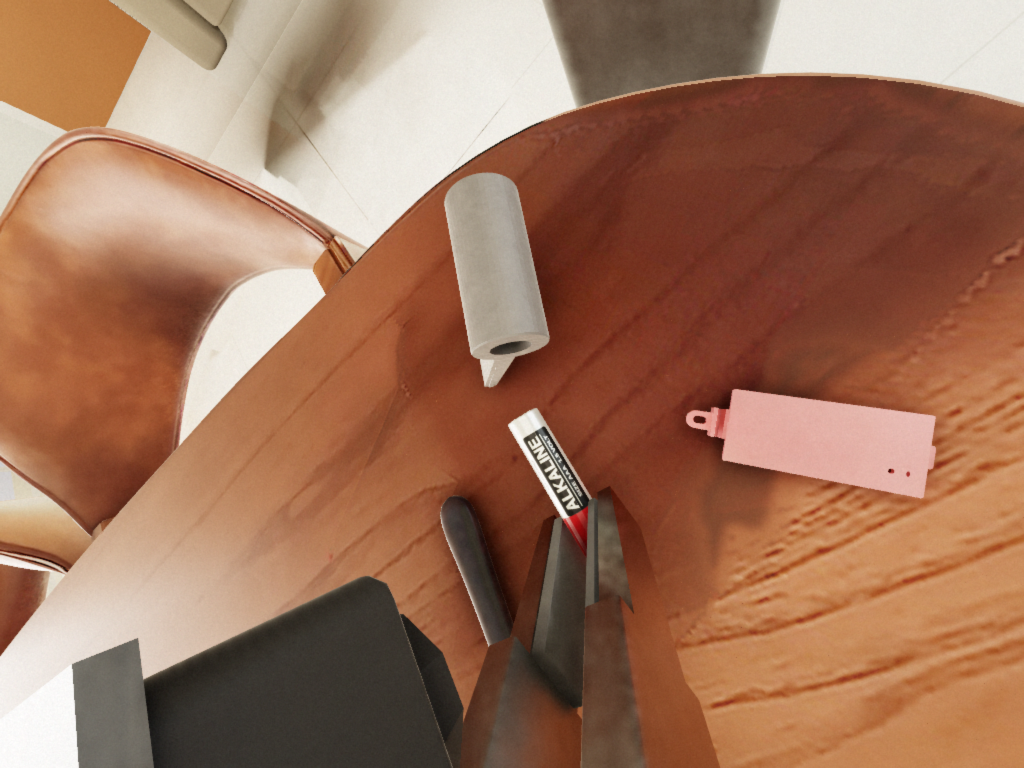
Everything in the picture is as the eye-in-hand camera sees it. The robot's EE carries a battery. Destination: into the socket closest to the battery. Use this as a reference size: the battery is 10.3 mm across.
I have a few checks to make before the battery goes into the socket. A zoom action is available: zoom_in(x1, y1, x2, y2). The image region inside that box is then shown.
zoom_in(380, 330, 680, 630)
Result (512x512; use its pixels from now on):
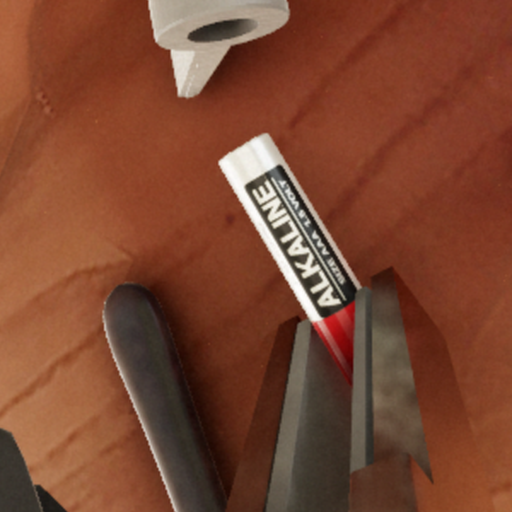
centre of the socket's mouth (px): (223, 31)
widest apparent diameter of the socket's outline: 74 px
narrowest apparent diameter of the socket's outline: 19 px
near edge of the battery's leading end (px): (241, 144)
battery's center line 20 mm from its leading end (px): (301, 246)
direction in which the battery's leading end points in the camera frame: [-0.51, -0.85, 0.15]
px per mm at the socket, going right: 5.6
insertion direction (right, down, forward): [-0.19, -0.97, 0.16]
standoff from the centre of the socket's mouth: 20.5 mm
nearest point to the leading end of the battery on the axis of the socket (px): (245, 144)
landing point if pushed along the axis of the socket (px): (220, 35)

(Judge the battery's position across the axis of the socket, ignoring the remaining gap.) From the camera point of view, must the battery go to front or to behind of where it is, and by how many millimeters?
To front, 2.9 mm

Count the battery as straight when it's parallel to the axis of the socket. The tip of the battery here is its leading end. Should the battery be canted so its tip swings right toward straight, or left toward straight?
Right

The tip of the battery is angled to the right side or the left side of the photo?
It is angled to the left side.
